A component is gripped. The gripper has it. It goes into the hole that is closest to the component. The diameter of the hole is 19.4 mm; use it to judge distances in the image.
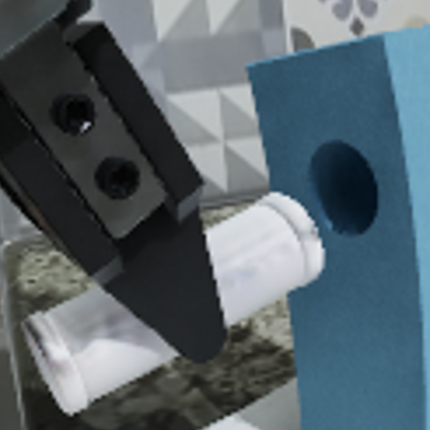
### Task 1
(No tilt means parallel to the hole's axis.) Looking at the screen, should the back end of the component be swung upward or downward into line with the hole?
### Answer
upward
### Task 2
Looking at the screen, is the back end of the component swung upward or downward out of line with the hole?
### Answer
downward
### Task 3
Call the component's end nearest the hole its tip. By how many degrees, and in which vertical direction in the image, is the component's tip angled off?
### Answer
8° up
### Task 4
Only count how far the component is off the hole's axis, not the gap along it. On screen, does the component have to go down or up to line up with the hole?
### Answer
Up
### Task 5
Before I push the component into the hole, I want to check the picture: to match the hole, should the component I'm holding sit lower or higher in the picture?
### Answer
higher
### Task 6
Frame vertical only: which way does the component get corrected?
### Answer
Toward the top
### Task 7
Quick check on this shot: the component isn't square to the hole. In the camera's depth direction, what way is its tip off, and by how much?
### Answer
Toward the camera, 10°
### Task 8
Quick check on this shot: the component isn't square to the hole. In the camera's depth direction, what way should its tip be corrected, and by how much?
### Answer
Away from the camera, 10°
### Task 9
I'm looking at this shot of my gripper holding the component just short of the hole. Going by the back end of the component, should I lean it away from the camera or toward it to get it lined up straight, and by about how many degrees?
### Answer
Toward the camera, 10°
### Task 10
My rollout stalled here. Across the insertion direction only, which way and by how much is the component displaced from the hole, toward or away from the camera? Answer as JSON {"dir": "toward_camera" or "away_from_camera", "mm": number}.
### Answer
{"dir": "away_from_camera", "mm": 3.5}
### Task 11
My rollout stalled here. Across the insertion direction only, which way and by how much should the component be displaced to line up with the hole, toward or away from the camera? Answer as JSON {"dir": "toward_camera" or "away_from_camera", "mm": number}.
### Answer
{"dir": "toward_camera", "mm": 3.5}
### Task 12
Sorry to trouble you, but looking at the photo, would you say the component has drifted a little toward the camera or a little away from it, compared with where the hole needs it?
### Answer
away
